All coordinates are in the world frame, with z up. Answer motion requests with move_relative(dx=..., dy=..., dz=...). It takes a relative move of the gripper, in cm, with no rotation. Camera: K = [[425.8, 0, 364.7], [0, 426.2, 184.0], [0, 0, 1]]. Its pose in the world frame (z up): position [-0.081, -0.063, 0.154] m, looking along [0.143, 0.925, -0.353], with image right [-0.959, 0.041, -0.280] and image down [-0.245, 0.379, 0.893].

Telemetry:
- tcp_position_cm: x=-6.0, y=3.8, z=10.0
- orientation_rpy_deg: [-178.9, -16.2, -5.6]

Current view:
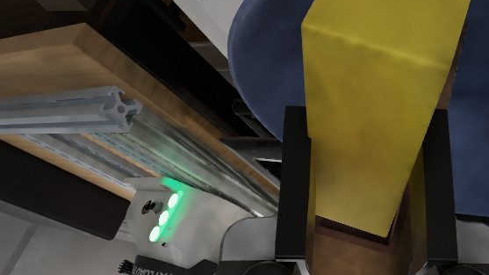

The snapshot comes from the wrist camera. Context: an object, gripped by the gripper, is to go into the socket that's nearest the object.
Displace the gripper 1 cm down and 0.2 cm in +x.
move_relative(dx=0.2, dy=0.0, dz=-1.0)
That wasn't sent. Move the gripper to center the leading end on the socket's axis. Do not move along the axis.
move_relative(dx=-0.2, dy=0.0, dz=-0.2)
